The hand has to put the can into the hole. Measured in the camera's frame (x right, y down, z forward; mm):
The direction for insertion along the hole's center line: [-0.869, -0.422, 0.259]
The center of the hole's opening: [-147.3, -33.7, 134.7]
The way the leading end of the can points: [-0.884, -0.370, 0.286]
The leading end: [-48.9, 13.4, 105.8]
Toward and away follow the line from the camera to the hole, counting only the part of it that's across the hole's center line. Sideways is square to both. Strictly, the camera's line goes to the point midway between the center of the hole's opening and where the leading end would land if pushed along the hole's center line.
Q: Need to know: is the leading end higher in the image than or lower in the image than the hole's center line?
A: higher
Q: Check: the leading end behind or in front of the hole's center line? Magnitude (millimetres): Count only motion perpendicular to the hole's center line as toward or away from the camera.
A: behind, 0.2 mm
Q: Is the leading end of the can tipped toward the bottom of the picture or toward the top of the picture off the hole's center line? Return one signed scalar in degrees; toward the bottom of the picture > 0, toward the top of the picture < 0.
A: 2
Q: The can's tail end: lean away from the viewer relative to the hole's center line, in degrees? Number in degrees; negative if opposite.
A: -3
